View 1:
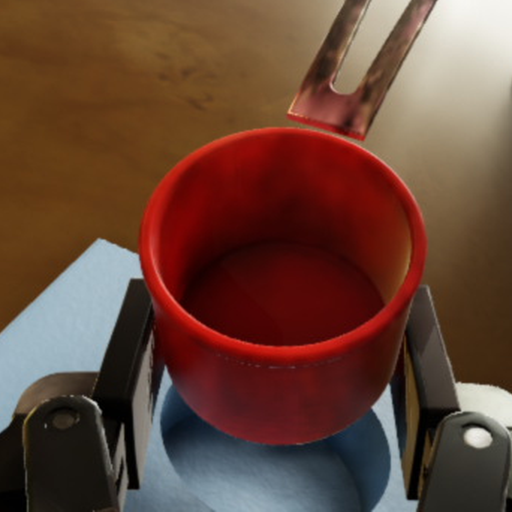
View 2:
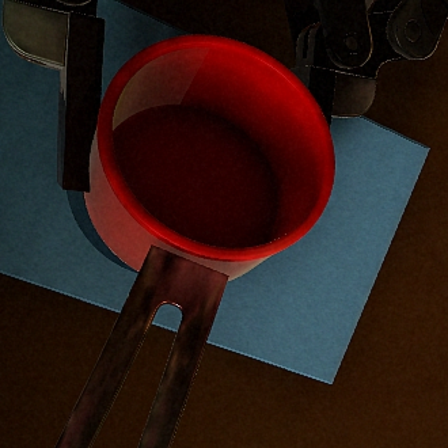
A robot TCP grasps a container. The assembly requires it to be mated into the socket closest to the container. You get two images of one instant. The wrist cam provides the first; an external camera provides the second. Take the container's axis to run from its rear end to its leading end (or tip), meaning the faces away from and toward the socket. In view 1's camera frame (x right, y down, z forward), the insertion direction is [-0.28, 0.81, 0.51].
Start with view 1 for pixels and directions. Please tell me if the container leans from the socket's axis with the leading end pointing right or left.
Right
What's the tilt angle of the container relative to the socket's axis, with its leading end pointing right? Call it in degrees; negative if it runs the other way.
9
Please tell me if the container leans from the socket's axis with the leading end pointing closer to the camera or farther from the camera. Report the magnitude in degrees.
Farther, 23°
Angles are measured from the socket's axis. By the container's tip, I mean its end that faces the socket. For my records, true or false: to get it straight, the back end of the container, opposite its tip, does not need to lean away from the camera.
False
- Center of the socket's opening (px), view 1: (278, 431)
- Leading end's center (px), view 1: (281, 333)
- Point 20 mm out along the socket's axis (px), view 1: (302, 369)
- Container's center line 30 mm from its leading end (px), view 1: (283, 250)
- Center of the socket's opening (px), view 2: (169, 186)
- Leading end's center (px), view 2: (189, 193)
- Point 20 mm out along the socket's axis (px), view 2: (162, 188)
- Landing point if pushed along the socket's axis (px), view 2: (195, 190)
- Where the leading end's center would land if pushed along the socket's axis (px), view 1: (248, 424)
